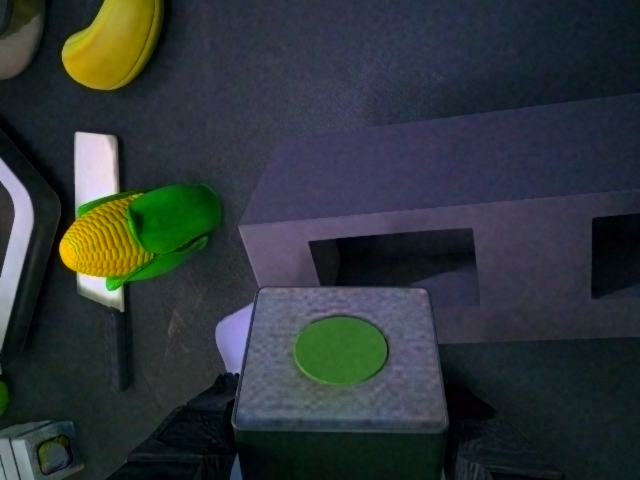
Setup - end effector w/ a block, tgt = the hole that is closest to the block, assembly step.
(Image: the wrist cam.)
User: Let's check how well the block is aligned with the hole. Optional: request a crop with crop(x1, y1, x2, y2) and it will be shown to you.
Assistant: crop(180, 100, 560, 480)
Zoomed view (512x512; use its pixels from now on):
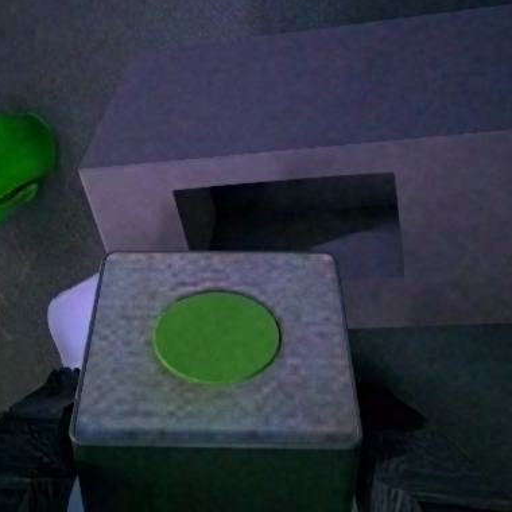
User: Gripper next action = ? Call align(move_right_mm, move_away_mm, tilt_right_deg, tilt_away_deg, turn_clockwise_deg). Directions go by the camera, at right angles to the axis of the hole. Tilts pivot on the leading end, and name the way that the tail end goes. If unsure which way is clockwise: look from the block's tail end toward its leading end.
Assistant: align(10.1, -1.2, -8, 1, -11)
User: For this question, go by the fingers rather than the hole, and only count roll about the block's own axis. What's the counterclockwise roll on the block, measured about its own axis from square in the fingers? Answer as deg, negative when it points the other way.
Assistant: 5
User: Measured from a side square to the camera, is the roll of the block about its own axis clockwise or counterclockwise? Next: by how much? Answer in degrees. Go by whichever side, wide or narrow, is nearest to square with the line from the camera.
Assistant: 1° counterclockwise
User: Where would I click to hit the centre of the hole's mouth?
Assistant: [289, 233]
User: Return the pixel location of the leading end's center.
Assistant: [219, 299]
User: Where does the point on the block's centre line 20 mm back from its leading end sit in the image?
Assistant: [217, 391]
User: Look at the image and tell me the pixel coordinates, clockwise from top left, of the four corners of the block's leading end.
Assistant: [103, 249], [335, 250], [327, 346], [114, 344]
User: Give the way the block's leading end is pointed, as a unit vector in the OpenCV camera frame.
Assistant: [0.04, -0.58, 0.81]
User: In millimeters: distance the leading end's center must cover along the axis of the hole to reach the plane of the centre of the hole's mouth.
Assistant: 19.1 mm
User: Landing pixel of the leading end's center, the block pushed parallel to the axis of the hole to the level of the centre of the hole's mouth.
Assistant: [234, 229]
